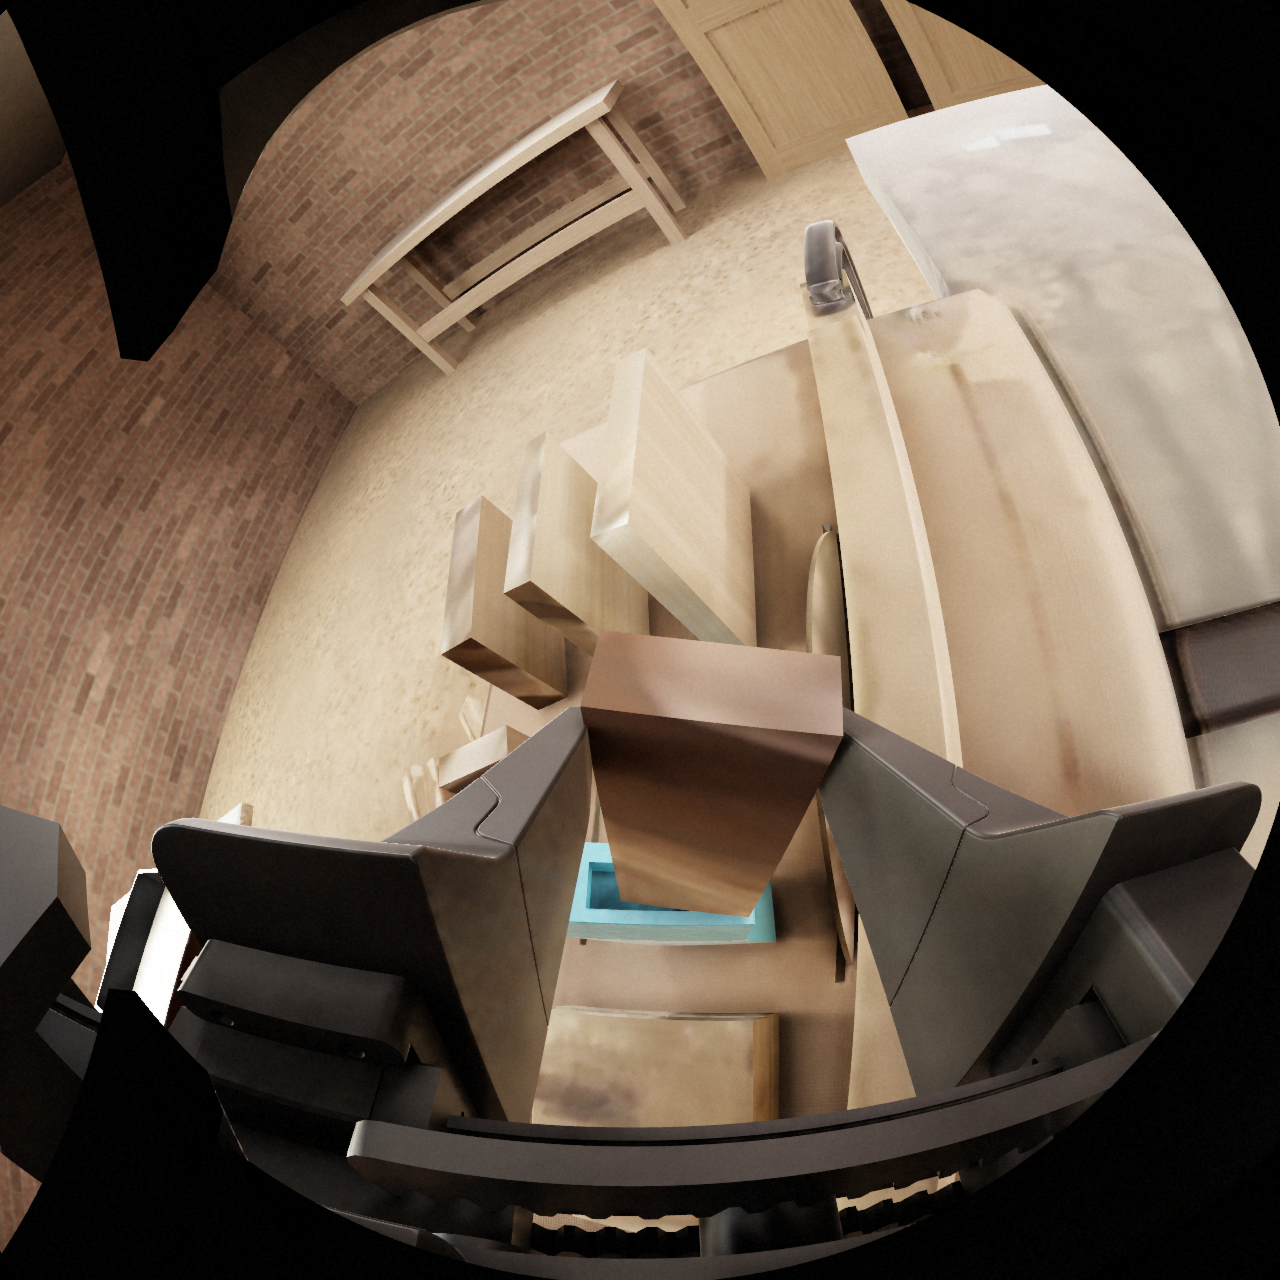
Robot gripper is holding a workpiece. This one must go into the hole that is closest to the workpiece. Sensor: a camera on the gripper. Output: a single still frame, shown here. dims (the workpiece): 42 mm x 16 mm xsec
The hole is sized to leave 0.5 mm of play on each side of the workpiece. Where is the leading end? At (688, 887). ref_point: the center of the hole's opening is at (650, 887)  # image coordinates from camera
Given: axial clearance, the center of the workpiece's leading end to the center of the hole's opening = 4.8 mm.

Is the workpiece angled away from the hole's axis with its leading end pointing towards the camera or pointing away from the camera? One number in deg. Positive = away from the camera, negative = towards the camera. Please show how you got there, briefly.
If it were straight, the workpiece would be seen about 16° from end-on
It's seen about 16° from end-on
Its back end leans 16 - 16 = 0°
=> 0
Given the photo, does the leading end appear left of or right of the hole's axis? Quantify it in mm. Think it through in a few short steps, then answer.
Leading end at (688, 887), hole at (650, 887)
Gap along the axis ≈ 4.8 mm
Pushed straight in, it lands at (687, 891)
Its miss has a component of 37.2 px right
Scale that way ≈ 2.97 px/mm
Offset = 37.2 / 2.97 = 12.5 mm
=> Right, 12.5 mm
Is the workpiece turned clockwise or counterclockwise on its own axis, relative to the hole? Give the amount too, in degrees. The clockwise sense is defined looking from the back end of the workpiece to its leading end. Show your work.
Across its leading end, its midline runs from (625, 878) to (751, 894)
Matched to the hole, that would run from (624, 886) to (751, 886)
So it's rolled about 7° clockwise
=> Clockwise, 7°
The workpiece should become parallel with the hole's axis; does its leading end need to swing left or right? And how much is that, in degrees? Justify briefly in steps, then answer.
Leading end at (688, 887)
50 mm back along its center line: (696, 833)
If it were straight, that would be at (696, 835)
The difference has a component of 0.4 px left
At about 3.89 px/mm, that's 0.4 / 3.89 = 0.1 mm
Its back end leans asin(0.1 / 50) = 0° that way
=> 0°
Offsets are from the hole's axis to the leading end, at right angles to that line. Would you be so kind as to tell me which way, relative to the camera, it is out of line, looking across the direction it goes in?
Toward the camera
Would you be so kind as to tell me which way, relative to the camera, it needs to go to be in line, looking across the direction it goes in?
Away from the camera
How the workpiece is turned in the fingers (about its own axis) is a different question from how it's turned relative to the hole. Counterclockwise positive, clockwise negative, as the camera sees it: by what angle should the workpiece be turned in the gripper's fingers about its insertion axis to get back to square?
10°
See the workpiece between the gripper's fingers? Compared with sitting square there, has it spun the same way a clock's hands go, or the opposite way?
It has spun the same way as a clock's hands, by 10°.
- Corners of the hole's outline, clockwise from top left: (589, 861), (713, 864), (714, 911), (585, 908)
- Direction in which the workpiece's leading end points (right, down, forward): [0.03, 0.63, 0.77]
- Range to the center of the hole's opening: 21.3 cm
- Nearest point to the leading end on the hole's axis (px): (650, 883)
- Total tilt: 1°
